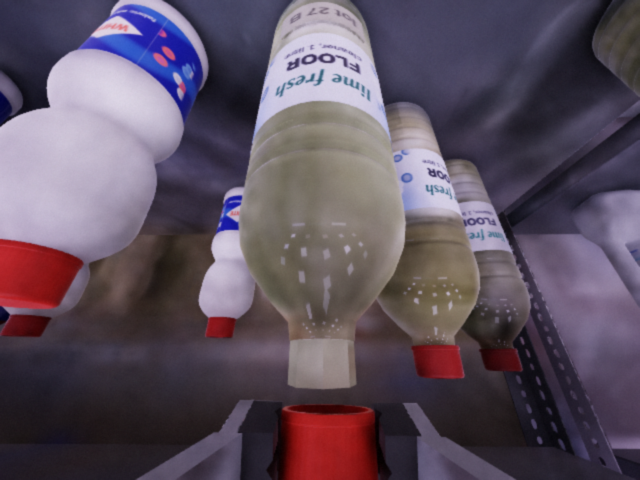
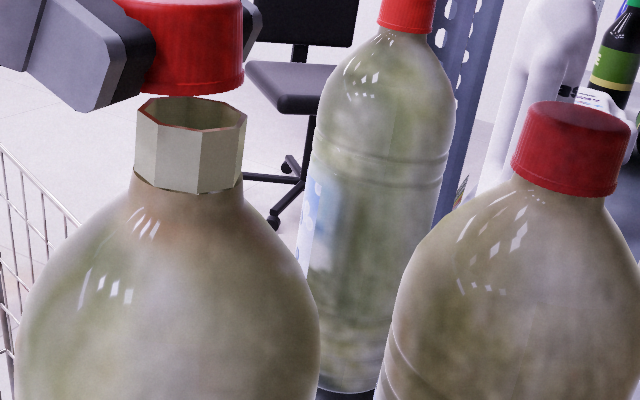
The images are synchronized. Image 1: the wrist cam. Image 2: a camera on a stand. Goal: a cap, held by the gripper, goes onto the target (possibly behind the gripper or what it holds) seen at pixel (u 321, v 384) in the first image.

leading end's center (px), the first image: [327, 408]
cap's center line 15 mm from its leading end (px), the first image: [327, 471]
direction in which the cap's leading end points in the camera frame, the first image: [0.01, -0.85, 0.53]
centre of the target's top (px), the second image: [193, 112]
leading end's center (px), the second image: [177, 78]
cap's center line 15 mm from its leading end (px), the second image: [177, 13]
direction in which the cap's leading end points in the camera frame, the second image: [-0.07, 0.92, 0.39]
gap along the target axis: 6.1 mm
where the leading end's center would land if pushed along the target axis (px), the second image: [175, 103]
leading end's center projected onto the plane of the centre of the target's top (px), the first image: [327, 386]
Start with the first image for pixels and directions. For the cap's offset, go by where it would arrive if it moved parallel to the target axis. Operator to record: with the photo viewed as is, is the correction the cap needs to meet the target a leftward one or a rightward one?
Leftward
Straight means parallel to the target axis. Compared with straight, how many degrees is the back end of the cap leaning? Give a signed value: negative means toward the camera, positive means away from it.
-5°
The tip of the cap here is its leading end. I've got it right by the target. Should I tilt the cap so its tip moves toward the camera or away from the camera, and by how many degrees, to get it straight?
Tip toward the camera, 5°
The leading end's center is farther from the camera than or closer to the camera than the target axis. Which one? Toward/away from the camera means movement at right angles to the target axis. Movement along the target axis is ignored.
closer
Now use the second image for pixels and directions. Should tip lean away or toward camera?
away
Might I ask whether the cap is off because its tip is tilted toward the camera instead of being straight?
Yes
